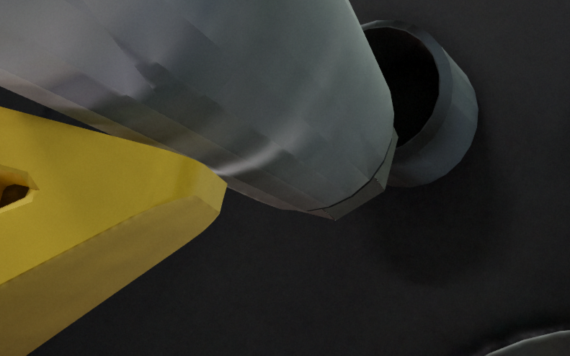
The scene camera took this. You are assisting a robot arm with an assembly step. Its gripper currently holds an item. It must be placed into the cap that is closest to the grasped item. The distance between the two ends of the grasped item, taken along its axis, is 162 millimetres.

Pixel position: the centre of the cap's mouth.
(375, 89)

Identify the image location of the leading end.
(327, 148)

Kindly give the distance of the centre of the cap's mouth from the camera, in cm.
16.5 cm

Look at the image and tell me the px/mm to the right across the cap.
5.7

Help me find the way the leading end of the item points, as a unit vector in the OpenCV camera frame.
[0.11, 0.27, 0.96]

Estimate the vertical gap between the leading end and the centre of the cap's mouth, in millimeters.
19.4 mm

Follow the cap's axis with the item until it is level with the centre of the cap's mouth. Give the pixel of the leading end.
(373, 176)

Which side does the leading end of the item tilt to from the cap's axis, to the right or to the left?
Left

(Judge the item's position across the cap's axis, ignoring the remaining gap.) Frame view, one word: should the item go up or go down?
up

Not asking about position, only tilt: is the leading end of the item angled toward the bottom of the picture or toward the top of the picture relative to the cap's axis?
Up

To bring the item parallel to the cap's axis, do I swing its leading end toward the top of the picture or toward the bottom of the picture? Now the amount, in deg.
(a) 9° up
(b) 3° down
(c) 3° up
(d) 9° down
b
